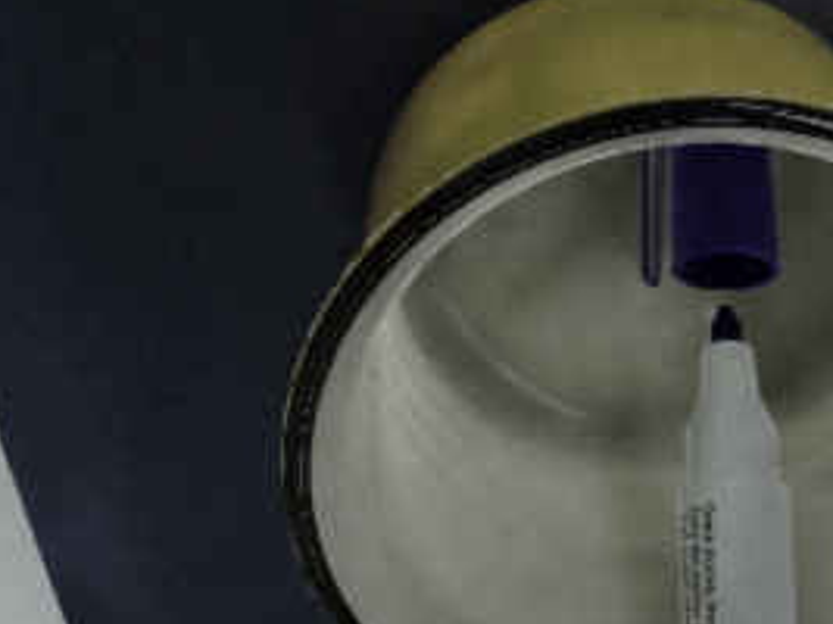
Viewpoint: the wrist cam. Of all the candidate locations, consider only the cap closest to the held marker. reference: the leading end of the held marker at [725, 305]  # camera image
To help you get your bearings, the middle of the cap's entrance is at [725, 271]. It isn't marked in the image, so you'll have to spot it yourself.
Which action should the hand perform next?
Swing the held marker's rear end 6.4° farther from the camera, pivoting on its leading end. Then push it straight in.
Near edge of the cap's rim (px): [725, 252]
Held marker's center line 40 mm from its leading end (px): [736, 573]
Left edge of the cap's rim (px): [678, 272]
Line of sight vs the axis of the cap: 66.5°
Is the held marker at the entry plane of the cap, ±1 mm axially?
No
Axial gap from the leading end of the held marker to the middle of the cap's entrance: 4.5 mm
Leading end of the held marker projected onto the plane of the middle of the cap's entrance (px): [724, 276]
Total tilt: 6.5°
